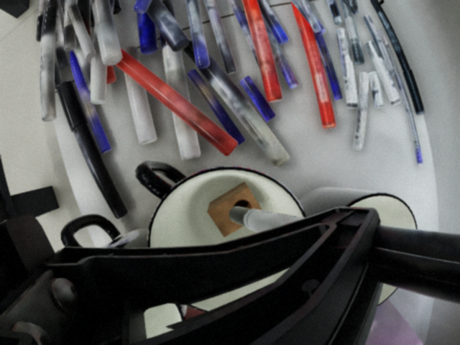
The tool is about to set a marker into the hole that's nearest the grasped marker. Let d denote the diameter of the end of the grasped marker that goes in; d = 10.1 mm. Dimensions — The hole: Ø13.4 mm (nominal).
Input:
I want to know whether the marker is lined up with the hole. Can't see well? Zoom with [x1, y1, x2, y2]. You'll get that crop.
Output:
[180, 180, 280, 280]
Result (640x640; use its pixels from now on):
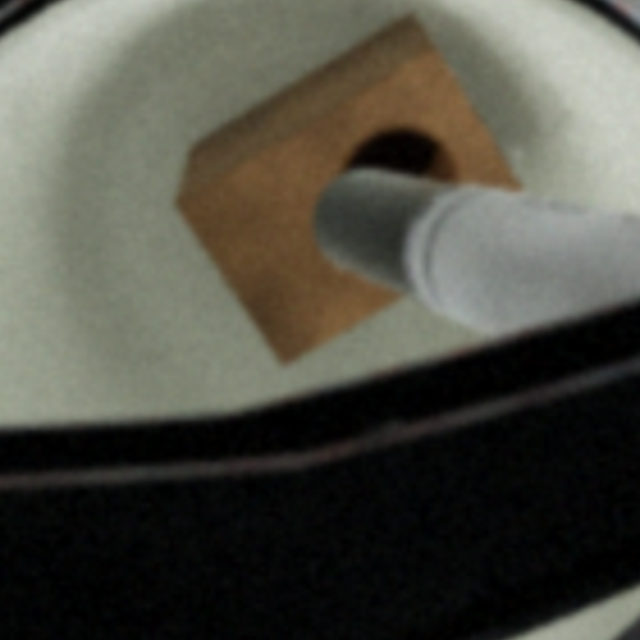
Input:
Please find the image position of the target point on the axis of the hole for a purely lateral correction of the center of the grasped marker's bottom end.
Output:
(422, 256)
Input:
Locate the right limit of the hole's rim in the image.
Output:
(458, 184)
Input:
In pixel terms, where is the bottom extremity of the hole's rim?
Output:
(399, 241)
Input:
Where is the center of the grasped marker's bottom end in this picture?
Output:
(360, 220)
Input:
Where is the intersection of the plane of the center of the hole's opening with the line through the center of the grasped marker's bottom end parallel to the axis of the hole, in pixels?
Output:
(348, 154)
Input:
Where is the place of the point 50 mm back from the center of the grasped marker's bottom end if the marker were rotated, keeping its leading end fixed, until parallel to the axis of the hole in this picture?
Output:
(397, 420)
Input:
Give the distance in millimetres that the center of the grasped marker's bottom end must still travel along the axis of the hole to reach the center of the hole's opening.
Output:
Hard to tell from nearly end-on: roughly 22 to 41 mm. A look from the side would help.
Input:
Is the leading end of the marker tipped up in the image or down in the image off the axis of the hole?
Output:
down
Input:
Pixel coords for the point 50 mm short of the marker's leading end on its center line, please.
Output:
(594, 289)
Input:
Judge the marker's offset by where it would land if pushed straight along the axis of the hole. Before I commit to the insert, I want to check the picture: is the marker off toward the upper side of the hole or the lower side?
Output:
It's off toward the upper side in the picture.
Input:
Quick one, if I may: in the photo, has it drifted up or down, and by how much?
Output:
Up, 4 mm
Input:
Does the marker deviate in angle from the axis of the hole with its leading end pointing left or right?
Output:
left
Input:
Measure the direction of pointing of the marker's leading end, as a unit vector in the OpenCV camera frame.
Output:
[-0.29, 0.07, 0.96]
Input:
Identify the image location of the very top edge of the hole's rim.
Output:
(401, 129)
